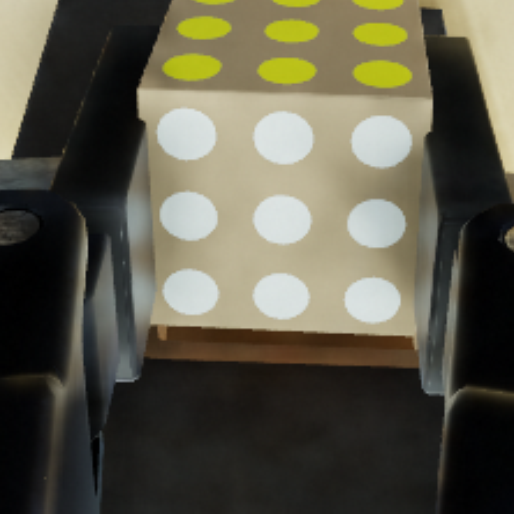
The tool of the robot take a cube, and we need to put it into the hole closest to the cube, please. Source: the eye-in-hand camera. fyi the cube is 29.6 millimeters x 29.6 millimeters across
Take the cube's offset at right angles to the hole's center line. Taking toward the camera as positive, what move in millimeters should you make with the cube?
-8.5 mm
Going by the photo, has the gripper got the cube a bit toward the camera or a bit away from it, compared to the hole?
A bit toward the camera, 8.5 mm.
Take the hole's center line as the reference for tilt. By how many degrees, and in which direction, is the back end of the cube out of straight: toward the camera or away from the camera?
10°, away from the camera
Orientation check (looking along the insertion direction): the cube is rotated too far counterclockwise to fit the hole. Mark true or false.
False
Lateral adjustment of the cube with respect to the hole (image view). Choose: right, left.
Right
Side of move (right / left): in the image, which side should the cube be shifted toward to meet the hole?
Right
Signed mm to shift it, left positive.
-1.4 mm
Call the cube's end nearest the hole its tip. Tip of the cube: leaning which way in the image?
Right
